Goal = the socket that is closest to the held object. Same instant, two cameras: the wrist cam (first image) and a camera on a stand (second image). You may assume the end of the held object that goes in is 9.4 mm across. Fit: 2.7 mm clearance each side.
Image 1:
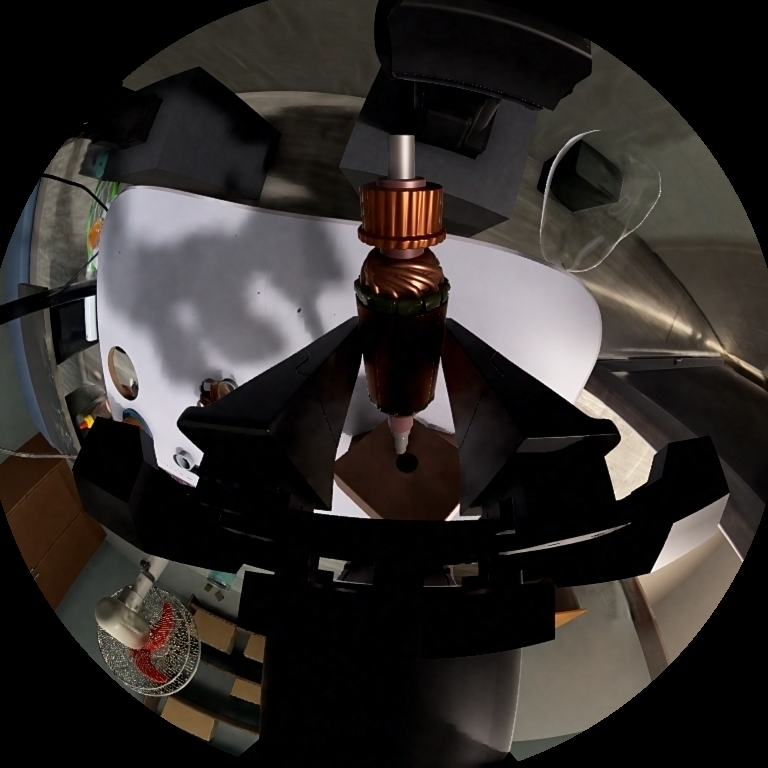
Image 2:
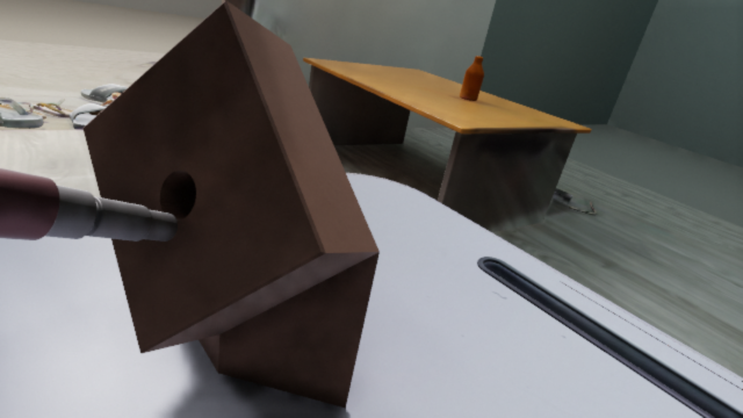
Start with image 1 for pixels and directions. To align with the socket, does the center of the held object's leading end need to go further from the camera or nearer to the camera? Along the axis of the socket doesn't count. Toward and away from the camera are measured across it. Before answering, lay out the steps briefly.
Image 1: leading end at [400, 449], socket at [407, 462]
Image 2: leading end at [169, 227], socket at [177, 195]
Let g be the gap along the axis, d the offset away from image 1's camera, and s the offset to the right in image 1
s ≈ -4.7 mm
In image 1 it looks 8.7 mm out along the axis: 0.48 g + 0.88 d + 0.02 s = 8.7
In image 2 it looks 0.9 mm out along the axis: 0.76 g + 0.16 d + 0.63 s = 0.9
Solving: g = 3.4 mm, d = 8.2 mm
Answer: nearer
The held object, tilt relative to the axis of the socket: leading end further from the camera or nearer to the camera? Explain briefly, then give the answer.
Leading end at [400, 449]
50 mm back along its center line: [401, 405]
If it were straight, that would be at [399, 399]
The difference has a component of 5.7 px nearer to the camera
At about 1.46 px/mm, that's 5.7 / 1.46 = 3.9 mm
Its back end leans asin(3.9 / 50) = 4° that way, so its leading end points further from the camera
Answer: further
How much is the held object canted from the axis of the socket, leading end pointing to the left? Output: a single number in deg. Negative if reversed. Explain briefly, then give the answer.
Leading end at [400, 449]
50 mm back along its center line: [401, 405]
If it were straight, that would be at [399, 399]
The difference has a component of 2.1 px to the right
At about 1.93 px/mm, that's 2.1 / 1.93 = 1.1 mm
Its back end leans asin(1.1 / 50) = 1° that way, so its leading end points to the left
Answer: 1
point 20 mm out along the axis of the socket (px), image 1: [407, 446]
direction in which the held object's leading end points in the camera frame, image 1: [0.04, 0.65, 0.76]
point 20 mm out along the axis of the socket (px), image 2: [111, 186]
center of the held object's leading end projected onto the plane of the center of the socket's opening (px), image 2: [178, 228]
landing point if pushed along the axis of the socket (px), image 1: [400, 451]
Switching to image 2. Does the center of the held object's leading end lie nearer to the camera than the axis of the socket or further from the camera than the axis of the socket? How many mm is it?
nearer, 2.0 mm
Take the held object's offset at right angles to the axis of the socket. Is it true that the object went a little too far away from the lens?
No
